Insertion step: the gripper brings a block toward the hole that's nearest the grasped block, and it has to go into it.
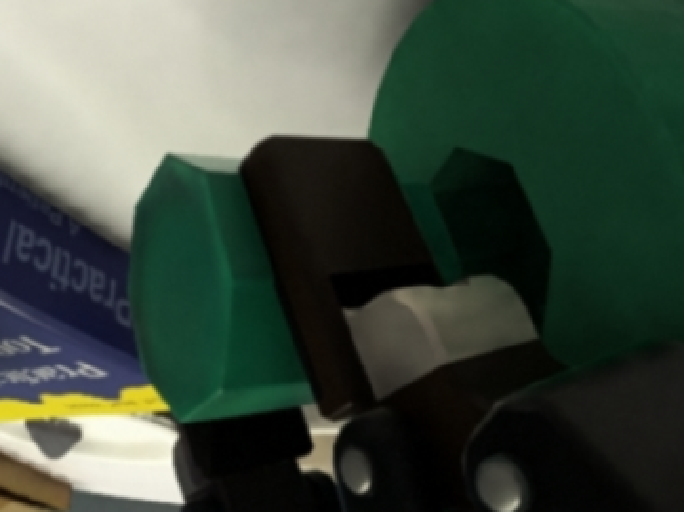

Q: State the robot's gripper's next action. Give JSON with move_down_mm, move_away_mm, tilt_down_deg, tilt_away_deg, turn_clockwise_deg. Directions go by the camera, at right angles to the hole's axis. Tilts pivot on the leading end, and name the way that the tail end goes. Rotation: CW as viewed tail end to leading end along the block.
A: {"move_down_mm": 0.1, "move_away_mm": -10.2, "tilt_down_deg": 4, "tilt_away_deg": 15, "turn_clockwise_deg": 0}
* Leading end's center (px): x=381, y=277
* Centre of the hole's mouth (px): x=475, y=262
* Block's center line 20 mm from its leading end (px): x=283, y=282
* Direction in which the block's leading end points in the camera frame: [0.83, 0.10, 0.55]
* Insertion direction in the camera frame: [0.93, -0.04, 0.36]
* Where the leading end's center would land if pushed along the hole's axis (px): x=445, y=267
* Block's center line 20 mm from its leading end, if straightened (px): x=271, y=293
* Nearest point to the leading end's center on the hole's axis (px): x=407, y=274
